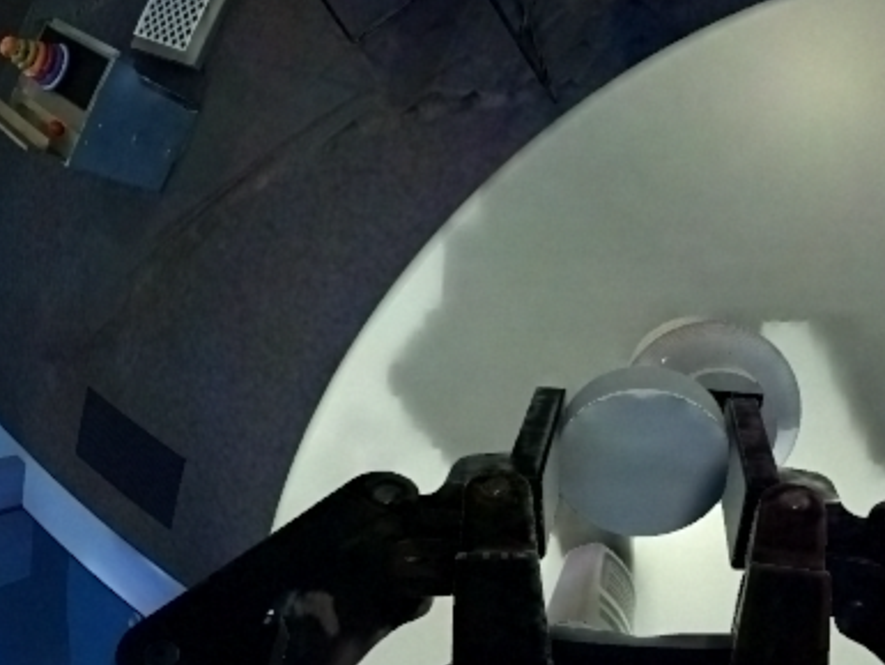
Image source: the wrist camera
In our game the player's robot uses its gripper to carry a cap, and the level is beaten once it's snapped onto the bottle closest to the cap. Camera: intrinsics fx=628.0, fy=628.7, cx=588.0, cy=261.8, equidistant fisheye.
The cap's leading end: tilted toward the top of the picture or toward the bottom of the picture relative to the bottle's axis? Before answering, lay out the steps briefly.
Leading end at [643, 441]
10 mm back along its center line: [642, 464]
If it were straight, that would be at [642, 451]
The difference has a component of 14.1 px toward the bottom of the picture
At about 4.36 px/mm, that's 14.1 / 4.36 = 3.2 mm
Its tail end leans asin(3.2 / 10) = 19° that way, so its leading end points toward the top of the picture
So: up

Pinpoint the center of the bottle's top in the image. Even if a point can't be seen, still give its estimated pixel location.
[718, 430]

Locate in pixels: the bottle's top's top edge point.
[719, 370]

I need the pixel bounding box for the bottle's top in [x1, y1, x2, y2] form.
[659, 371, 777, 487]

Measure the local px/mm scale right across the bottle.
3.8

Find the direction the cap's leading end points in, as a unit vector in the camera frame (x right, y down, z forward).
[0.09, -0.26, 0.96]

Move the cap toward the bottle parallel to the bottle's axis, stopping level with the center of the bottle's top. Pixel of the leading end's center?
[643, 428]
